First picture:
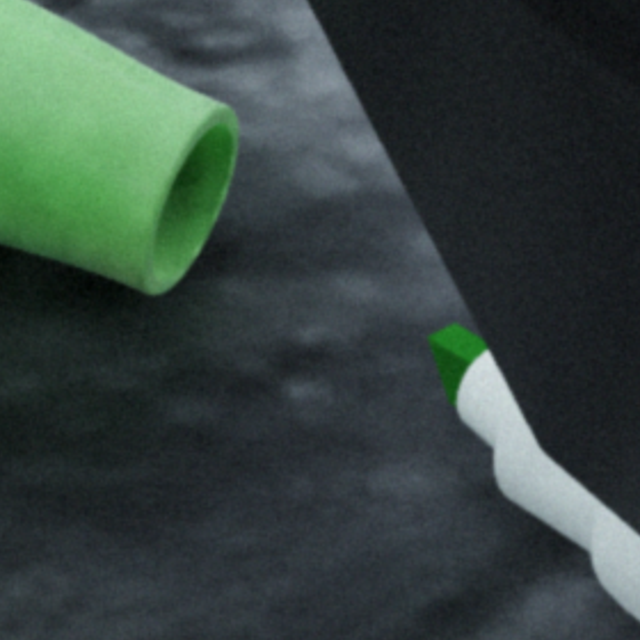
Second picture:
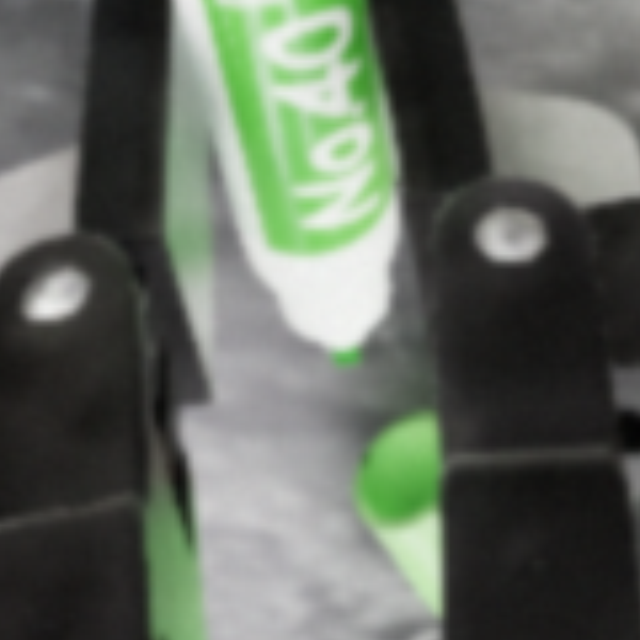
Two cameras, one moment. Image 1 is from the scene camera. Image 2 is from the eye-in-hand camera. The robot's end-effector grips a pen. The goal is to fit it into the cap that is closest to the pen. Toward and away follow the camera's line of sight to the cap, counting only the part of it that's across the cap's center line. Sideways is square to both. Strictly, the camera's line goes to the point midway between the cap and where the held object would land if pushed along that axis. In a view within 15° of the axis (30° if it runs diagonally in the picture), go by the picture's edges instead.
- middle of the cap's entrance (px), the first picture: (193, 202)
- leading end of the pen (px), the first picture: (441, 345)
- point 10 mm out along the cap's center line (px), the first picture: (309, 252)
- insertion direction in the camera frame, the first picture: [-0.90, -0.40, 0.17]
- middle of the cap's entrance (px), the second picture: (407, 469)
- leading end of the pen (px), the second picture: (347, 353)
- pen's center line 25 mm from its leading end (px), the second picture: (322, 237)
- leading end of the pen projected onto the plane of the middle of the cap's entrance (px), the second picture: (446, 463)
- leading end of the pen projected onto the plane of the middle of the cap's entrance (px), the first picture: (162, 225)
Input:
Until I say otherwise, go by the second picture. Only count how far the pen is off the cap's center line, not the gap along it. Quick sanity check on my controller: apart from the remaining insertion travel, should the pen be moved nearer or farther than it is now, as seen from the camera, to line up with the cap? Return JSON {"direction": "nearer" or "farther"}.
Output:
{"direction": "farther"}
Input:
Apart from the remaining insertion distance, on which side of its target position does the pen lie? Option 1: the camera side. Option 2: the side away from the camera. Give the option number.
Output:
1
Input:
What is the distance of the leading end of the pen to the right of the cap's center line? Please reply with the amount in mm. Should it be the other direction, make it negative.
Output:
3.8
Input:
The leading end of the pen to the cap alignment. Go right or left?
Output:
left
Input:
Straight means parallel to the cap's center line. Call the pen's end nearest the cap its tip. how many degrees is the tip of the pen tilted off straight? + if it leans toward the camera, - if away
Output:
-23.6°
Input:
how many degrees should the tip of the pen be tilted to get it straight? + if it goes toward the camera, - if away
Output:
+23.6°
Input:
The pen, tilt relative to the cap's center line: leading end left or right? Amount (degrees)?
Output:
13.7 degrees left
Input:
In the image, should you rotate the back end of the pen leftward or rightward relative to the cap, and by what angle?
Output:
Leftward, 13.7°
